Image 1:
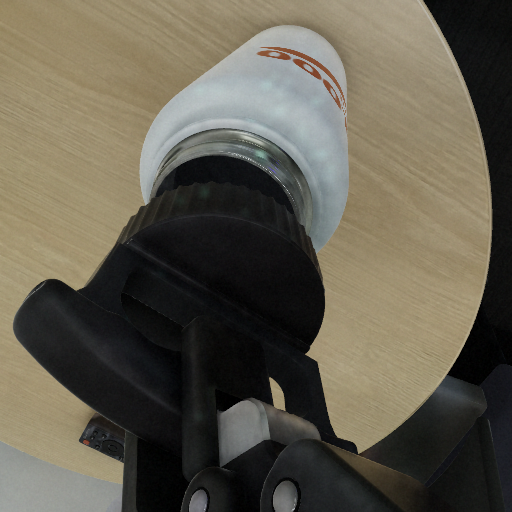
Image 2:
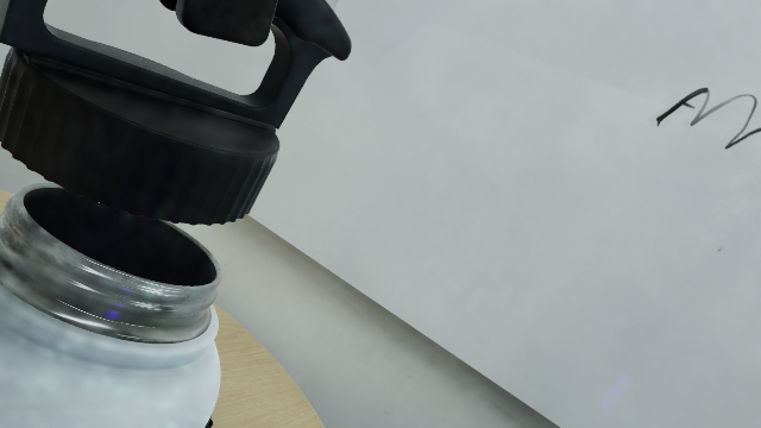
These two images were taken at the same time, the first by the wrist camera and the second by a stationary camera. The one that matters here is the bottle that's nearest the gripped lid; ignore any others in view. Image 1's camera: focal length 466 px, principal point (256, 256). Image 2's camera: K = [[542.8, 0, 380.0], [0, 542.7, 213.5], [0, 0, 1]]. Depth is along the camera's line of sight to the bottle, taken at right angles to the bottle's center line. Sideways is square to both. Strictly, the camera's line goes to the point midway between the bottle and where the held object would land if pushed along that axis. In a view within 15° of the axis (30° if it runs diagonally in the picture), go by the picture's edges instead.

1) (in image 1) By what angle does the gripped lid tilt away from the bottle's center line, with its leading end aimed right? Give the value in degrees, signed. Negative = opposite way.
-11
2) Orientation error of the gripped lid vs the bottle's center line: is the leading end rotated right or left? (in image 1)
left
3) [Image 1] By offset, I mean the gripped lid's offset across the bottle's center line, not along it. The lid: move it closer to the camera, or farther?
Closer
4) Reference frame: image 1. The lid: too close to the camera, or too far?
Too far
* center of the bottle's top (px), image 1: (223, 226)
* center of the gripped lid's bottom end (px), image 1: (216, 273)
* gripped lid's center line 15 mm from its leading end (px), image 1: (214, 301)
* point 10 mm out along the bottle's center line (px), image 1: (216, 240)
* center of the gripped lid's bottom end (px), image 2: (135, 161)
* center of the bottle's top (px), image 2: (130, 233)
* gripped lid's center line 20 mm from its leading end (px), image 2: (160, 95)
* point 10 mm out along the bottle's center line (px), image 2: (146, 202)
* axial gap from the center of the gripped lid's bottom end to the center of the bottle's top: 19.1 mm
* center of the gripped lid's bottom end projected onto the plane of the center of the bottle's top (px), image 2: (104, 220)
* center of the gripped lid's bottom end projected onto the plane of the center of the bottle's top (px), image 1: (228, 244)
